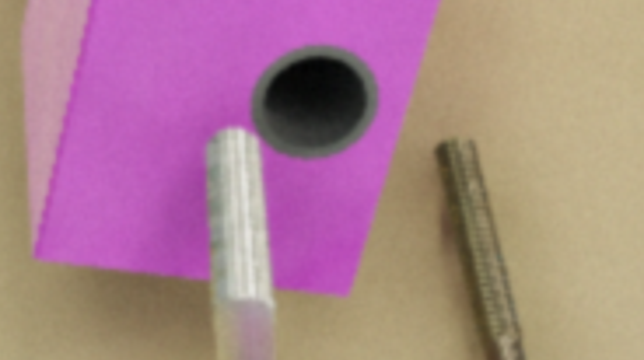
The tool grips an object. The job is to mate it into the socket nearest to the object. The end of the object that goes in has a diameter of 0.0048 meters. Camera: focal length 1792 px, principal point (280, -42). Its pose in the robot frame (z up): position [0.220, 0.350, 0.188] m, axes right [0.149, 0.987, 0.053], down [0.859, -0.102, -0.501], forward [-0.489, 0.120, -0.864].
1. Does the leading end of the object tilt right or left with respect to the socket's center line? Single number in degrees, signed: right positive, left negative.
6
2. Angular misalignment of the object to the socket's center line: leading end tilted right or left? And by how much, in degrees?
Right, 6 degrees
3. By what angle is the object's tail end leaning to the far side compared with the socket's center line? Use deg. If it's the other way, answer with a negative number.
0
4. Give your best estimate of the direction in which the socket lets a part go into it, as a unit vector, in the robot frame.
[-0.82, 0.00, -0.57]
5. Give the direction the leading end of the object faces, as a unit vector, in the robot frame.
[-0.83, 0.09, -0.56]
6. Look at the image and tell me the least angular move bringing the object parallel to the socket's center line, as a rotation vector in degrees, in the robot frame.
[-3, -1, 4]
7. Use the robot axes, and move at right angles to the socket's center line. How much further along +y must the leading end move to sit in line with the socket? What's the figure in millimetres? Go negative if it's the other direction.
8
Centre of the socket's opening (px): (315, 102)
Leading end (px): (232, 147)
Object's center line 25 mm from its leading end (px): (244, 327)
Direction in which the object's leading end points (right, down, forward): [-0.06, -0.44, 0.90]
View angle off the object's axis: 32 degrees
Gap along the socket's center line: 3 mm
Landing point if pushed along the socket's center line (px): (228, 131)
